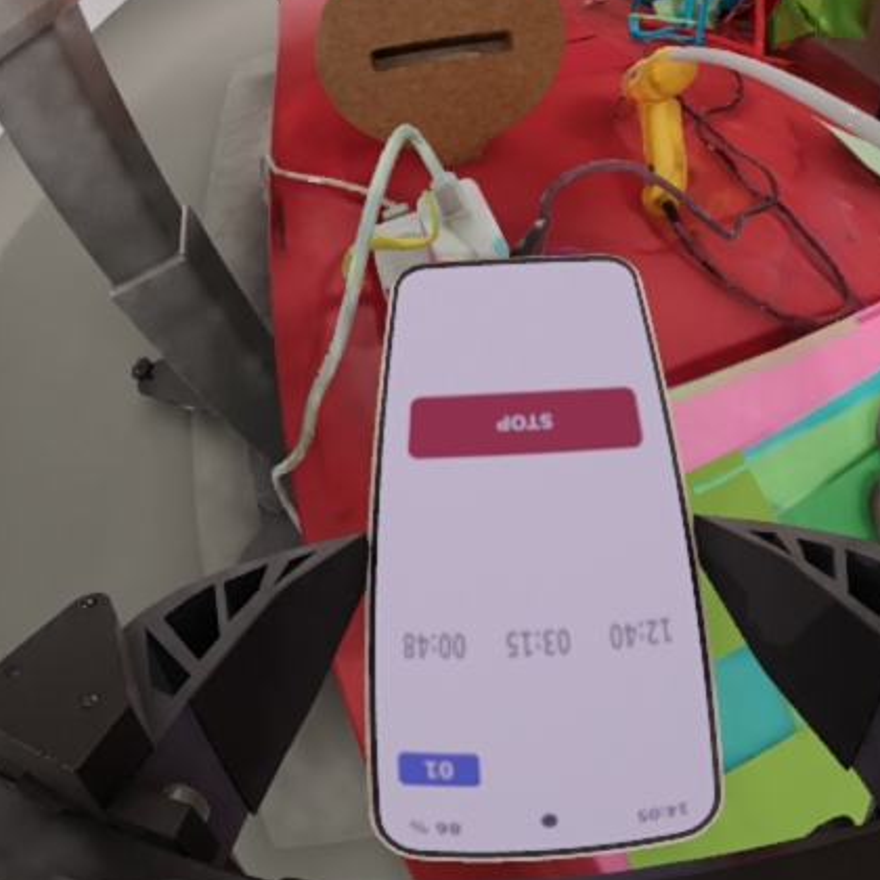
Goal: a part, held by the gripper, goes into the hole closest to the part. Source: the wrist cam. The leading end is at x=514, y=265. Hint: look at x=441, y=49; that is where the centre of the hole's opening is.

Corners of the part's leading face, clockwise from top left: x=409, y=261, x=618, y=252, x=615, y=271, x=414, y=280
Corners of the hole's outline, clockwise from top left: x=368, y=51, x=512, y=29, x=513, y=51, x=373, y=72
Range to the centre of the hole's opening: 32.6 cm
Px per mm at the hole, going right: 1.7
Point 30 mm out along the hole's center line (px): x=445, y=68
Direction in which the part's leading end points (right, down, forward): [-0.06, -0.85, 0.53]
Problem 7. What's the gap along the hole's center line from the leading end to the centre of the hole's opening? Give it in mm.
Can't tell exactly at this size: probably 179 to 213 mm. A closer look would settle it.
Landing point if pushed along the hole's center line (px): x=460, y=53
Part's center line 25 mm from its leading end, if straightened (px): x=529, y=323
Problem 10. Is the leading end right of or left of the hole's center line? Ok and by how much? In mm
10.2 mm right
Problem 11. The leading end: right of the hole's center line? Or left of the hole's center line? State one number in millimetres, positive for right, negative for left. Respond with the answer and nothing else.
10.2
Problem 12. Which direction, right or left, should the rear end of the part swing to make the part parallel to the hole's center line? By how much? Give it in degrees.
8 degrees right
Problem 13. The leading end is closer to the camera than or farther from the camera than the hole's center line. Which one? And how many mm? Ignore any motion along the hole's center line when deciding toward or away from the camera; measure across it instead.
5.3 mm farther
